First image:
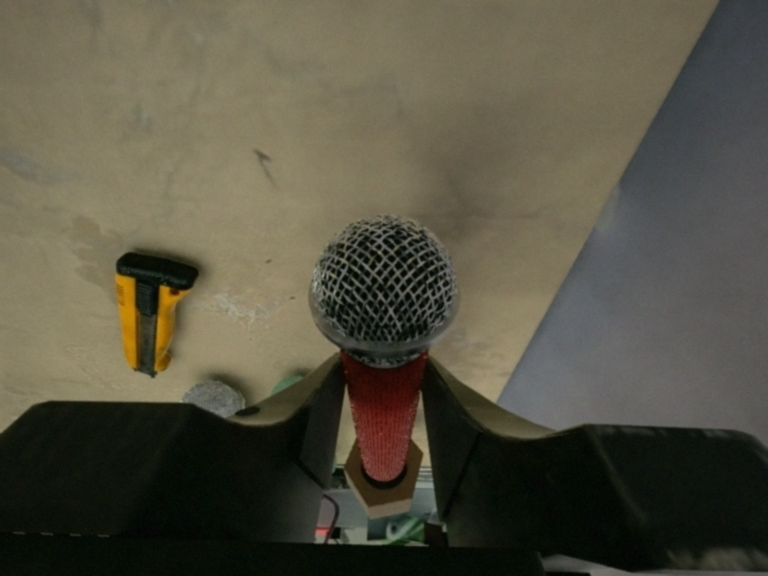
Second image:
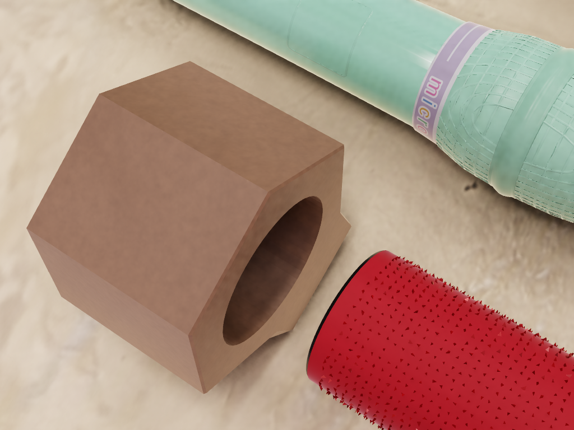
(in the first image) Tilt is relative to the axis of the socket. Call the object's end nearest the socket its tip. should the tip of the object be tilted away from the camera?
no
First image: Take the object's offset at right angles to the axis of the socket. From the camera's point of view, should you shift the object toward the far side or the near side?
The far side
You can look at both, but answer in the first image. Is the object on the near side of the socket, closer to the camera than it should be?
Yes
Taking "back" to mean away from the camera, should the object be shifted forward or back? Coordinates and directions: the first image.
back
